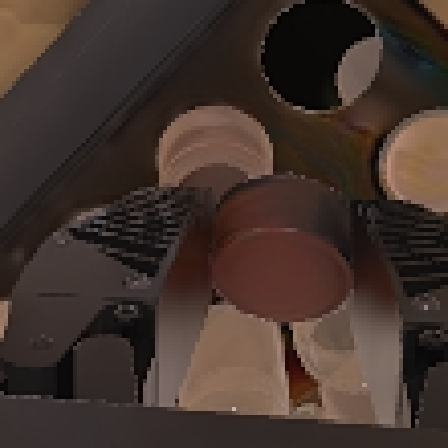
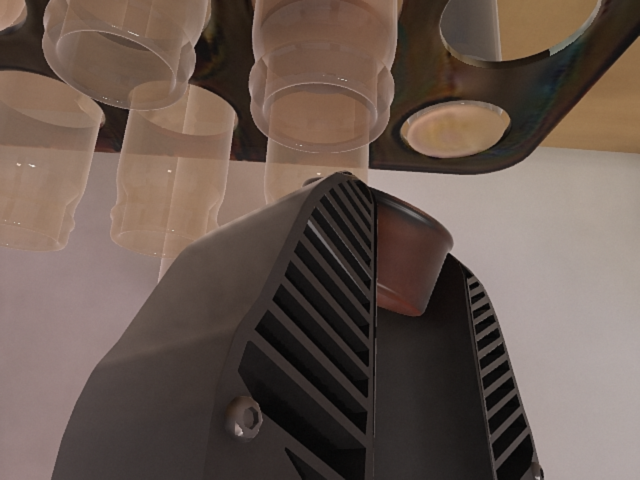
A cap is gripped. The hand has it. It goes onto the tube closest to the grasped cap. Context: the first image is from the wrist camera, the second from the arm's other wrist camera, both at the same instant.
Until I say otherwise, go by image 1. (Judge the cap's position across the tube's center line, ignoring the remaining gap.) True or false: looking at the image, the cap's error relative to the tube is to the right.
True
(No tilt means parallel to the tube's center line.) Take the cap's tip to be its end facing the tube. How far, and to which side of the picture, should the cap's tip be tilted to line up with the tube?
10° to the left
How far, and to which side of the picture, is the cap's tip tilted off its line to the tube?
10° to the right
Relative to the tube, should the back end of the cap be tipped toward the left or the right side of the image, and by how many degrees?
Toward the right side, 10 degrees
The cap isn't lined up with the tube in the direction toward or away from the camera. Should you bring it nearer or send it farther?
Farther
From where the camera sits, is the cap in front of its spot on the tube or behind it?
in front
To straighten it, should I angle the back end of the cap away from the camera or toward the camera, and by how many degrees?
Toward the camera, 19 degrees
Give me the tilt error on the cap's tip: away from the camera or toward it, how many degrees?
Toward the camera, 19°
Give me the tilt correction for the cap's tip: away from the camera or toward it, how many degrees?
Away from the camera, 19°
